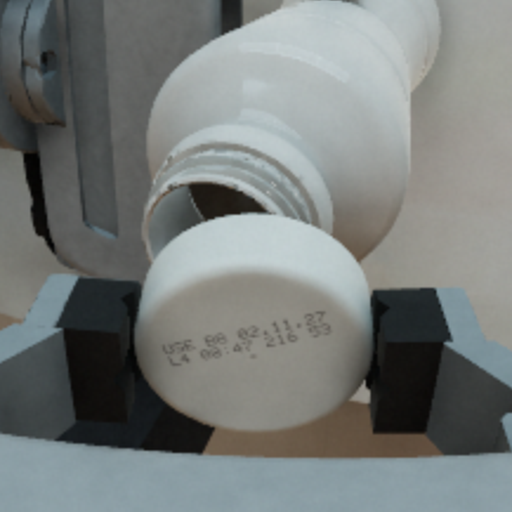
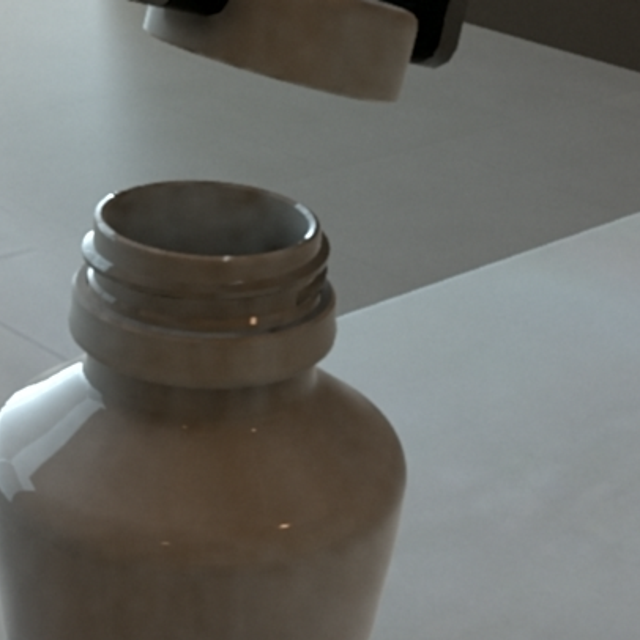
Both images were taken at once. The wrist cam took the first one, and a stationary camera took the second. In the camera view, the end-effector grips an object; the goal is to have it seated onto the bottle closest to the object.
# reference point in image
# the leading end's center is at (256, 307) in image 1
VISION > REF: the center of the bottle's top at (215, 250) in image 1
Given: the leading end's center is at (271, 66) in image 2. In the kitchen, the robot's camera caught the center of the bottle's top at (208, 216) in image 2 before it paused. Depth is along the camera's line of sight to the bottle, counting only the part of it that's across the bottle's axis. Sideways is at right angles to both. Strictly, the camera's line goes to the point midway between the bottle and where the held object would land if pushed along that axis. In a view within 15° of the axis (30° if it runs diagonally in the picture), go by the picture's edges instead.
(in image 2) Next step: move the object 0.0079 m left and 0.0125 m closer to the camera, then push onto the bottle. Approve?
Not yet. Tilt the object's tail end 12° left and 10° closer to the camera, pivoting on its leading end. Then make that move, and push it straight on.
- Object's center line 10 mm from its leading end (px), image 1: (253, 346)
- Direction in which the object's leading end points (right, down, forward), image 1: [0.06, -0.39, 0.92]
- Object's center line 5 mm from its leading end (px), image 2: (280, 32)
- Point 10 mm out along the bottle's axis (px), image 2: (211, 149)
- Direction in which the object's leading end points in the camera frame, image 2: [-0.27, 0.91, 0.30]
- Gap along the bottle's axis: 0.0192 m
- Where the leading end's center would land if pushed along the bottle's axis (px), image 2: (262, 191)
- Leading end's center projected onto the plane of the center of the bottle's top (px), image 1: (286, 249)
